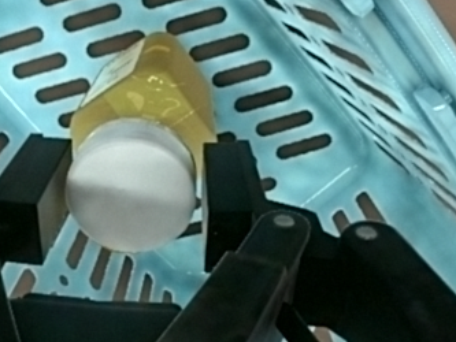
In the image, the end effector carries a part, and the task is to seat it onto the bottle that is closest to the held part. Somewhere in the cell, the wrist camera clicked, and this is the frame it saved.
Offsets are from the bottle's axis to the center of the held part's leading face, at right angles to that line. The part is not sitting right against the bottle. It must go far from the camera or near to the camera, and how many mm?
Far from the camera, by 18 mm.

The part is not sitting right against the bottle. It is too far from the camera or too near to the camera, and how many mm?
Too near to the camera, by 18 mm.

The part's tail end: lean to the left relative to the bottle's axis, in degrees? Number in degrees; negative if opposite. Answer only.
0
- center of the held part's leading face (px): [134, 174]
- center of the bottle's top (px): [125, 214]
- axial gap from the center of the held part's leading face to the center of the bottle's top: 5 mm
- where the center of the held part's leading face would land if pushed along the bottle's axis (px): [136, 168]
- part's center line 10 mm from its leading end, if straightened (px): [131, 188]
